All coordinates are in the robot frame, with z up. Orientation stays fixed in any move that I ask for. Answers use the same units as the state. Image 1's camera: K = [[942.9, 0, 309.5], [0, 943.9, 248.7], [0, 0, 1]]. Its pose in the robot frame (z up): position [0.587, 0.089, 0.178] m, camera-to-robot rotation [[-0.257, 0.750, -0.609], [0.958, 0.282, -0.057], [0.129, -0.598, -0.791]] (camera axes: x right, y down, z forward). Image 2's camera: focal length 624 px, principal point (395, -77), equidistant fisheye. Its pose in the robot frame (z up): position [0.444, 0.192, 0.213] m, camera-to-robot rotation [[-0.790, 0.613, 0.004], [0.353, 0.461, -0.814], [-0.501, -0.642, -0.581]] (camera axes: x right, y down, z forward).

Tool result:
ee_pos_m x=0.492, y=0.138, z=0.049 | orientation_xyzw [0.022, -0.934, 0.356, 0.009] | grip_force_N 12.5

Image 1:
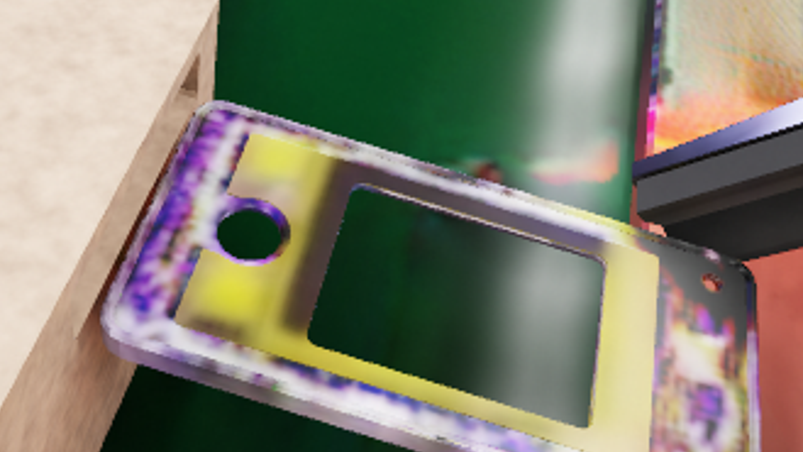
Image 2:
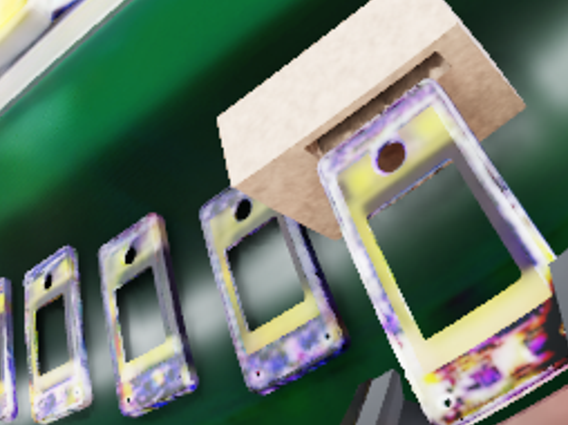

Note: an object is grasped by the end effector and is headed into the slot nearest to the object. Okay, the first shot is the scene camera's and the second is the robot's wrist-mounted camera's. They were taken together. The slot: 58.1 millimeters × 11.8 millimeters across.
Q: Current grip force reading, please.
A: 12.5 N
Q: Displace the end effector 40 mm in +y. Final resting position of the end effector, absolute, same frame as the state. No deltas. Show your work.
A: Now at x=0.492, y=0.138, z=0.049
Move by x=0.000, y=0.040, z=0.000
x: 0.492 + 0.000 = 0.492
y: 0.138 + 0.040 = 0.178
z: 0.049 + 0.000 = 0.049
Final answer: x=0.492, y=0.178, z=0.049
